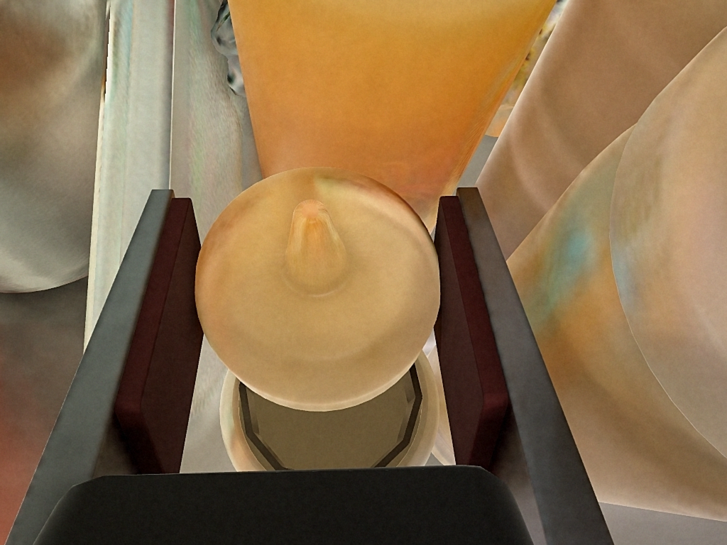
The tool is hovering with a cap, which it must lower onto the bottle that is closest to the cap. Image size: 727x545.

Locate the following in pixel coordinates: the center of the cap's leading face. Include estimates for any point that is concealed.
(321, 298)
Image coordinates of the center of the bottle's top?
(330, 391)
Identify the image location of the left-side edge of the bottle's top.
(239, 391)
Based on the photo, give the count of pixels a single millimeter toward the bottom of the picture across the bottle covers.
5.1
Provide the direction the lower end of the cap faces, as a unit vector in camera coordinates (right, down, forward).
[-0.03, 0.31, 0.95]
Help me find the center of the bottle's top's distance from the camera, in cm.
13.0 cm
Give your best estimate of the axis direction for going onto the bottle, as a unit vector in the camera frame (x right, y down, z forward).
[-0.05, 0.29, 0.95]
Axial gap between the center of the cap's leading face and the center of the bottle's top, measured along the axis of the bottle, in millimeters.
Can't tell exactly when looking along the axis: probably 2 to 16 mm. A side view would settle it.
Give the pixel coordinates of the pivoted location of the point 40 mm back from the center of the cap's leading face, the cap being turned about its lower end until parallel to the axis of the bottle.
(316, 218)
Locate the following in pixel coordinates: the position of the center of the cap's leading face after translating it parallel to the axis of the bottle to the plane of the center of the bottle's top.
(322, 313)
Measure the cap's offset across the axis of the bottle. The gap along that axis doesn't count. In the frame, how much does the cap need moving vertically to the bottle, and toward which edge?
16.1 mm, toward the bottom edge
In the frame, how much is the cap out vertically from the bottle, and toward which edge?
16.1 mm, toward the top edge
